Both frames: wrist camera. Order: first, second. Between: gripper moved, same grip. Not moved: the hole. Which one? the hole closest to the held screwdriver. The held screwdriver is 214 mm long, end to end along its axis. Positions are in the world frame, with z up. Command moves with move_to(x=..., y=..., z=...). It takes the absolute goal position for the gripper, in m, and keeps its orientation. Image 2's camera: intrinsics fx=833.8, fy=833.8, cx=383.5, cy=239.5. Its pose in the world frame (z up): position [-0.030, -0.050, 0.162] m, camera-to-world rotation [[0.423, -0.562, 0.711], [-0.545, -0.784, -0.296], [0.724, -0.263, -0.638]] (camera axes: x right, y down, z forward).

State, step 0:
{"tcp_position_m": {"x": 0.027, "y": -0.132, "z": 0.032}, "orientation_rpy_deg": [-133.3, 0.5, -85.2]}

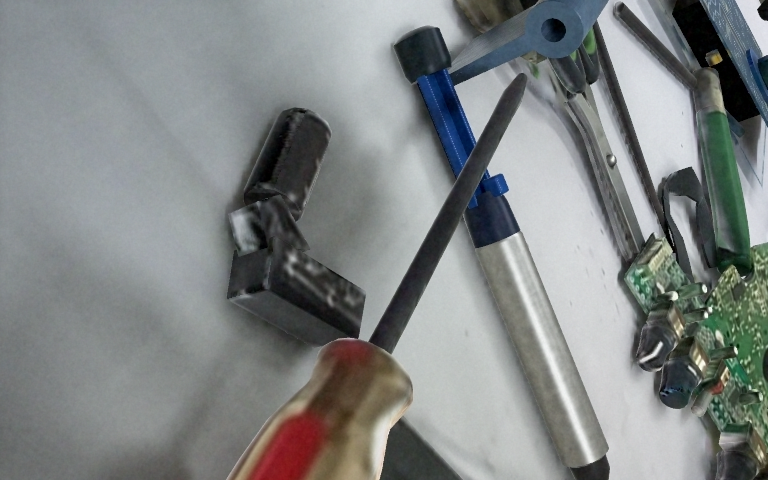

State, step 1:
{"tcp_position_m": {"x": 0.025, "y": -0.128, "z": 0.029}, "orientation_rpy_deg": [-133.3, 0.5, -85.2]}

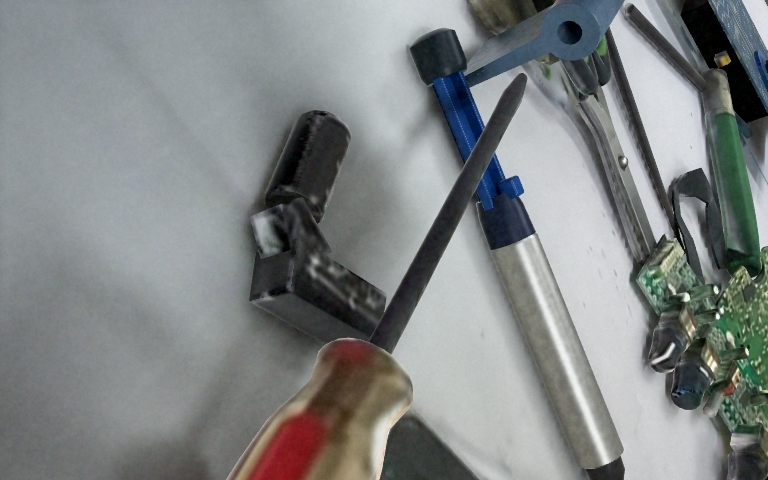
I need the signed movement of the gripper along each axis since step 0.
{"x": -0.002, "y": 0.004, "z": -0.003}
